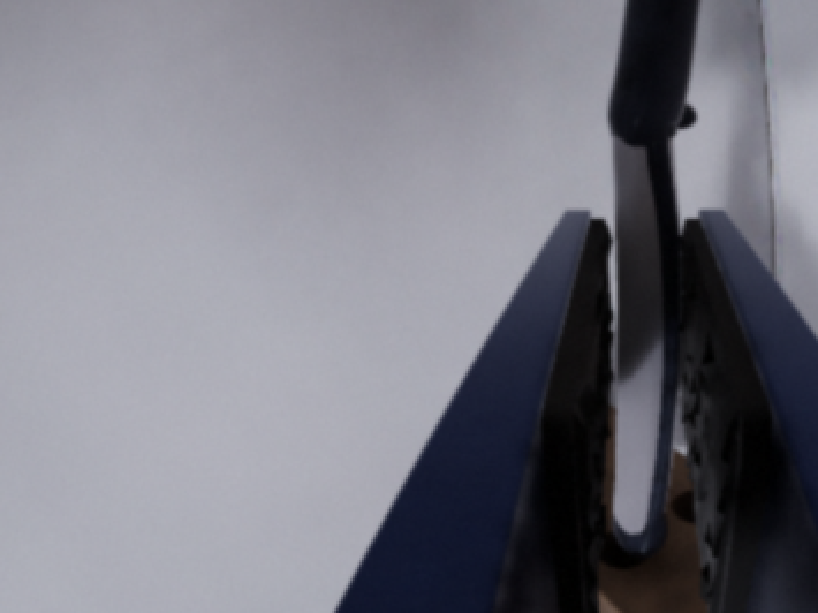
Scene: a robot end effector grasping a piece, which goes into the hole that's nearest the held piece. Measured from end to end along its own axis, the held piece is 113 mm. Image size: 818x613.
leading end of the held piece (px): (639, 542)
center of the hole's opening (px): (622, 548)
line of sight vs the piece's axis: 32 deg
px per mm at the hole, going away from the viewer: 3.4
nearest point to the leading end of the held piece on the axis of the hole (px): (621, 542)
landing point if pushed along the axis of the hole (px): (640, 548)
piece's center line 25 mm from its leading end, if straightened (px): (624, 436)

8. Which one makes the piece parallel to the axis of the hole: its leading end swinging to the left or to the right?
right

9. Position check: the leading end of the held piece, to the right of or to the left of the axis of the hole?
right

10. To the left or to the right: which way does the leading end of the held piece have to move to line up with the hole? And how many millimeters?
3.5 mm left

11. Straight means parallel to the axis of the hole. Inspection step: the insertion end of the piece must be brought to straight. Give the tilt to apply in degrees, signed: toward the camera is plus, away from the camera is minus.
15°

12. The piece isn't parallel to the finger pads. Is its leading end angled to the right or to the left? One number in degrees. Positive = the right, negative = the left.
0
